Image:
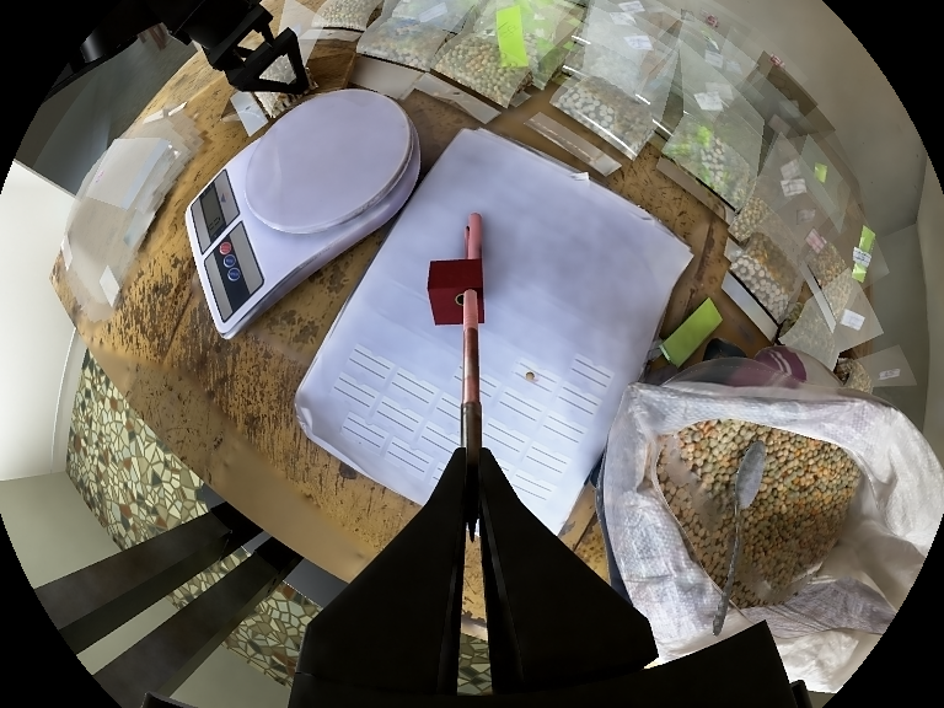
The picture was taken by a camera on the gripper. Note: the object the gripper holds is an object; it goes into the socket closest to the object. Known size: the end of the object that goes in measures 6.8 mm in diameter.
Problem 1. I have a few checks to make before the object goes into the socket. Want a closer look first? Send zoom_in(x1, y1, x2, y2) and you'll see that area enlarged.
zoom_in(400, 210, 530, 340)
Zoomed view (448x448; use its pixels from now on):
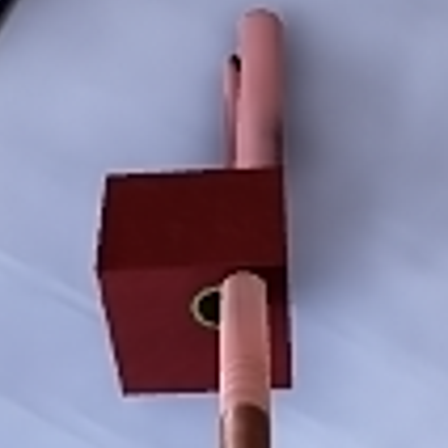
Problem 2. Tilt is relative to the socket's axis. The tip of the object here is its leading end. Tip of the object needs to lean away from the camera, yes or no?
No
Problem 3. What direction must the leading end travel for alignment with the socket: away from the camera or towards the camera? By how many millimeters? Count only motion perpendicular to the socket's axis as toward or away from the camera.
away, 6 mm
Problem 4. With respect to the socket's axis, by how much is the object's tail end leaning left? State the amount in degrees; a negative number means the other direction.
0
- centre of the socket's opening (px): x=222, y=307
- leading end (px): x=244, y=286
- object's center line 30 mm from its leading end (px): x=244, y=416
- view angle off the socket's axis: 47°
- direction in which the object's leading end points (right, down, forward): [-0.01, -0.71, 0.70]
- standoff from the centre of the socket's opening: 1 mm
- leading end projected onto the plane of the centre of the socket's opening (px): x=244, y=279
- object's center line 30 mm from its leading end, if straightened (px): x=244, y=443
